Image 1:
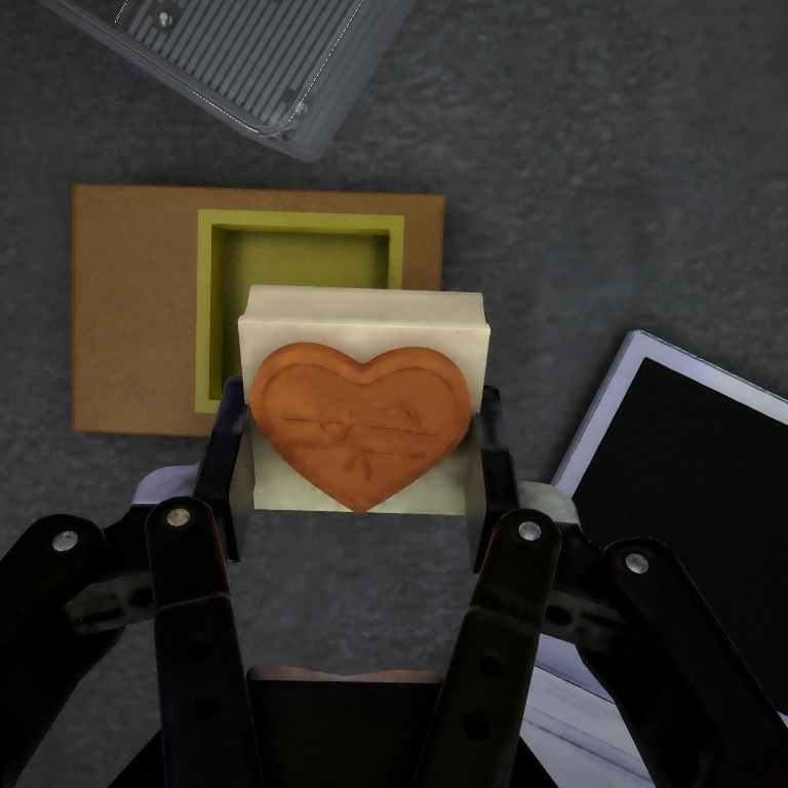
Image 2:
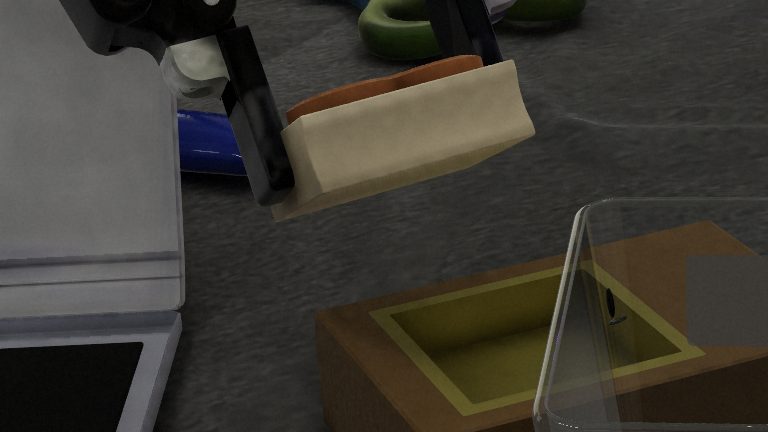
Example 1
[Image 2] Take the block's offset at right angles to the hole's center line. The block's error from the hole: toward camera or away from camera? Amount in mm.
Away from camera, 7 mm.
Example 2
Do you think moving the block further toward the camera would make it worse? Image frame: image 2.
No
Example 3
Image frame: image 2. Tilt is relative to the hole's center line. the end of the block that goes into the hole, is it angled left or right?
right
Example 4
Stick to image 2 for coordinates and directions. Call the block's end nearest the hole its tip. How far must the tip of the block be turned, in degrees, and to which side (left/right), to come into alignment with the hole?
13.1 degrees, left
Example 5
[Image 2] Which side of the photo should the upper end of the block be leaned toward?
The right.
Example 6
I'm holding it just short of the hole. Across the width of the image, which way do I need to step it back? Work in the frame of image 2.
To the right.
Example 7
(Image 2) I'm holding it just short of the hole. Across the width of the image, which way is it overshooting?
To the left.
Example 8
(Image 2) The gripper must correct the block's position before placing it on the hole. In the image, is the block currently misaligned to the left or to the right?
To the left
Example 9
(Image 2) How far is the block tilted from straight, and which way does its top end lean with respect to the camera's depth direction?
25.6 degrees, top end away from the camera
